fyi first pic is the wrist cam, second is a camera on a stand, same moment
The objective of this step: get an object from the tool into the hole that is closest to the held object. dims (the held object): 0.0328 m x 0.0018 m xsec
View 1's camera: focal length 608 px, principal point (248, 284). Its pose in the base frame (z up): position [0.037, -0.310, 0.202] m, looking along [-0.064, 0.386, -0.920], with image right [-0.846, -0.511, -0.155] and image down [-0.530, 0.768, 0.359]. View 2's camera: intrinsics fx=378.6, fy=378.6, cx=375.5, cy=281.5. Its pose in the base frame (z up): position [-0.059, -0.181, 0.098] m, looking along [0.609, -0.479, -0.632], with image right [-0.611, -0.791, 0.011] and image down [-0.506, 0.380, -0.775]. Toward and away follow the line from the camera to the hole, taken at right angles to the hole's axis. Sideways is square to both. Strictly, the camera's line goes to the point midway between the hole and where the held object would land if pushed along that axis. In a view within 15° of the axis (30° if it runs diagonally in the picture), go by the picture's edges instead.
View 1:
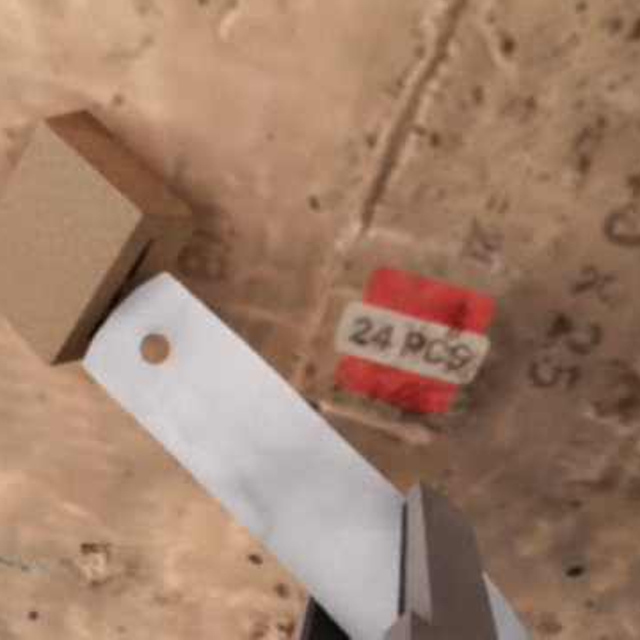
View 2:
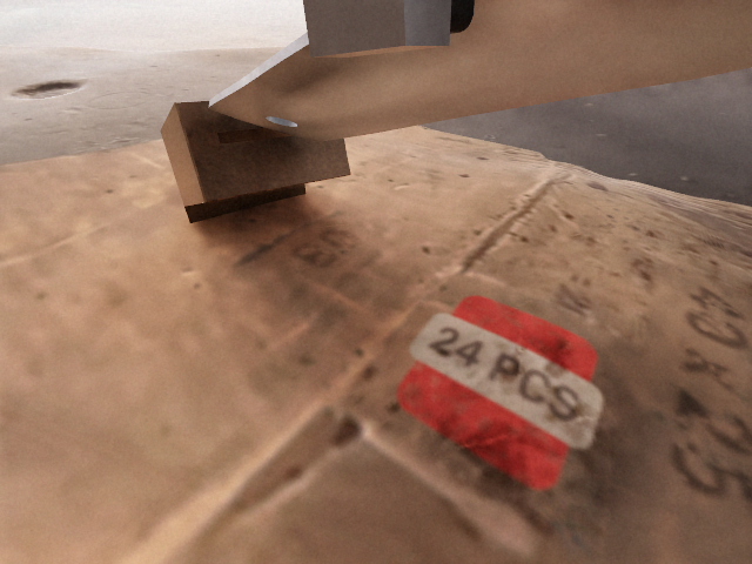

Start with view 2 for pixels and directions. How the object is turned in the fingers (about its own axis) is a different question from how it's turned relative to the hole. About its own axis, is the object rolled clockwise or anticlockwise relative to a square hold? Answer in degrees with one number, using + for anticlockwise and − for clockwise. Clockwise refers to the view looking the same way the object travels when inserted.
-22
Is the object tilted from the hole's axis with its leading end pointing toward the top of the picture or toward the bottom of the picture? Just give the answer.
Up
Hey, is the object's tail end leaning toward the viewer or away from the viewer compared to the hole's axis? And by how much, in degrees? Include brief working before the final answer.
If it were straight, the object would be seen about 22° from end-on
It's seen about 19° from end-on
Its tail end leans 22 - 19 = 3° toward the viewer, so its leading end points away from the viewer
Final answer: Toward, 3°
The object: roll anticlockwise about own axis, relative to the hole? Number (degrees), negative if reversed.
-21
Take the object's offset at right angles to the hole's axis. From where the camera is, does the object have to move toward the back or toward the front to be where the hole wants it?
back
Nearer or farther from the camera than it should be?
nearer
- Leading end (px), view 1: (117, 308)
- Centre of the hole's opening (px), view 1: (120, 290)
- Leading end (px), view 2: (266, 125)
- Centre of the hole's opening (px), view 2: (275, 132)
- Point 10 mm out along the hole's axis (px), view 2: (287, 125)
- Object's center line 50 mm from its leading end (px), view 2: (349, 96)
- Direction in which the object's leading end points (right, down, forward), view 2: [-0.55, -0.23, 0.81]
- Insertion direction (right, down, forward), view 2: [-0.56, -0.14, 0.82]
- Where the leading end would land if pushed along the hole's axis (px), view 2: (262, 127)
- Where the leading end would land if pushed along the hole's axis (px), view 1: (110, 301)
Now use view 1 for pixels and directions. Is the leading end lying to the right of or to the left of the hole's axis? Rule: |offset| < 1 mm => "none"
Left
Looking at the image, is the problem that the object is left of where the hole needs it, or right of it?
It's left of it.
